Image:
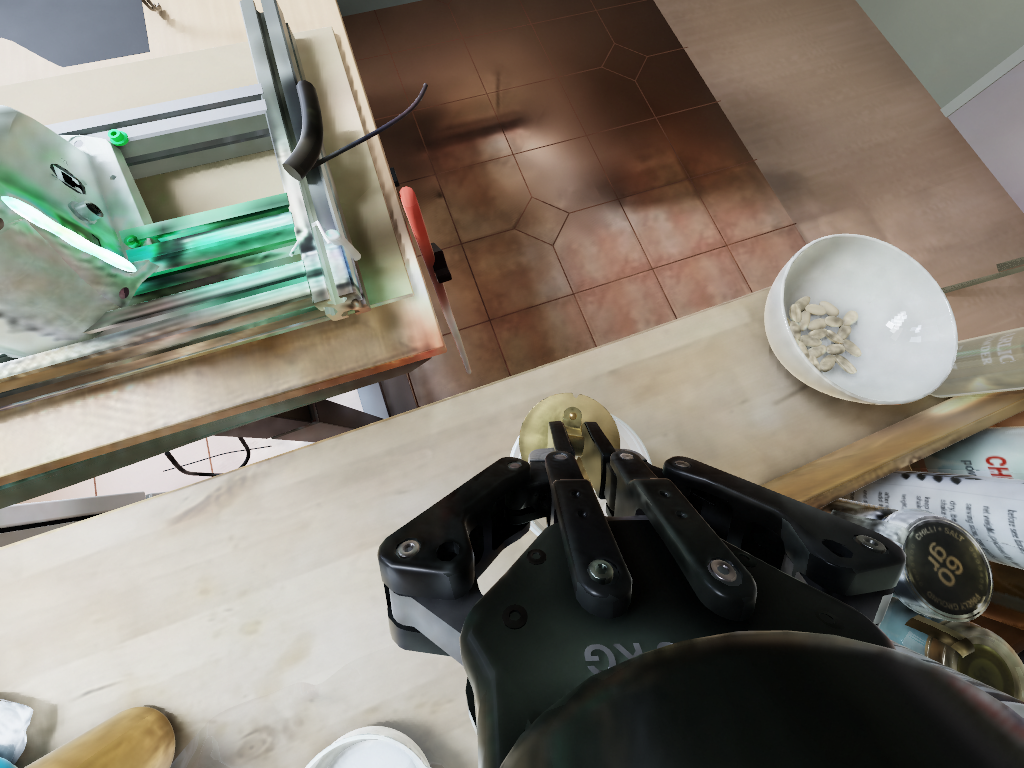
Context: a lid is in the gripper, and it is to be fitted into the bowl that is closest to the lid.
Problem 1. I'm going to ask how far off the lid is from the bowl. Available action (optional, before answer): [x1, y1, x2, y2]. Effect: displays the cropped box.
[400, 270, 760, 630]
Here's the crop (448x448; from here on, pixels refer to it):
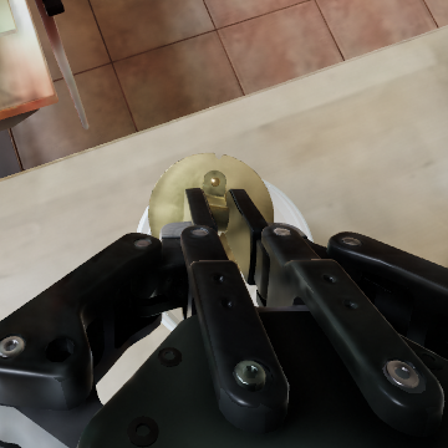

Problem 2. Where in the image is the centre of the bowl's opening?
(231, 256)

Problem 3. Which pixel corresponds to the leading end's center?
(209, 214)

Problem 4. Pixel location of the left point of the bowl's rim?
(147, 257)

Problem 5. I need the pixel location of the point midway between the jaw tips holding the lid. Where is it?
(211, 212)

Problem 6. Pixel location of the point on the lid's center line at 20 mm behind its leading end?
(213, 218)

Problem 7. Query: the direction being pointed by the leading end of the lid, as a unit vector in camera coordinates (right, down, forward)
[0.10, 0.10, 0.99]

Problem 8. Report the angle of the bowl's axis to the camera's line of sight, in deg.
16°

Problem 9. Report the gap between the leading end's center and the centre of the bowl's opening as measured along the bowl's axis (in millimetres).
9.8 mm

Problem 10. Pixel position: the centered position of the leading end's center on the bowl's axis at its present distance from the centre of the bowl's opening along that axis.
(236, 258)

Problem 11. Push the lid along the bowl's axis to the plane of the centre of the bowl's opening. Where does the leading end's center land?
(205, 214)

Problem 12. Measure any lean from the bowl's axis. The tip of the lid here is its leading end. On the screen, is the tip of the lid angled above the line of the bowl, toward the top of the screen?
Yes

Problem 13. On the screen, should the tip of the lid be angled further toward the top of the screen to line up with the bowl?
No

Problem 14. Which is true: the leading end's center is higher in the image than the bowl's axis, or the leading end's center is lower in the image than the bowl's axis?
higher

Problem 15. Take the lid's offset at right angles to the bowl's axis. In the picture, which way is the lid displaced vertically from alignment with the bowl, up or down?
Up

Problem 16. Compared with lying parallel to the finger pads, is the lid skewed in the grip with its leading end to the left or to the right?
right

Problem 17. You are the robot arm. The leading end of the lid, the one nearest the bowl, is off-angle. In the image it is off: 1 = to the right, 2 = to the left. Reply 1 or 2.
1

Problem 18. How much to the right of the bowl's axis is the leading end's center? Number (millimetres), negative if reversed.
-12.1
